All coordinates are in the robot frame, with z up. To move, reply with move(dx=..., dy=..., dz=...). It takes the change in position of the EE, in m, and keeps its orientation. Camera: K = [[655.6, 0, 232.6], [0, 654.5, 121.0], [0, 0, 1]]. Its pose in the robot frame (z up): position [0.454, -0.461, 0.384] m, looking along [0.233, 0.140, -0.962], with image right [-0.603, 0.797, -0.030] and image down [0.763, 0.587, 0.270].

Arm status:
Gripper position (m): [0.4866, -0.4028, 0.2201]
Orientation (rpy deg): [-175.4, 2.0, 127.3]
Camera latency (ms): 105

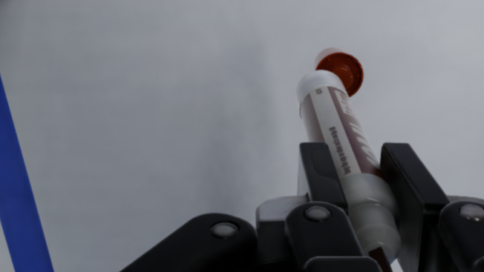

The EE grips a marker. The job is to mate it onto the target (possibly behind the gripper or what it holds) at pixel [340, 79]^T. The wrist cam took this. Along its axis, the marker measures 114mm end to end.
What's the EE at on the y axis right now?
-0.4028
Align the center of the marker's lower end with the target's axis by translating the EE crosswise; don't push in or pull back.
move(dx=-0.0082, dy=0.0036, dz=0.0000)
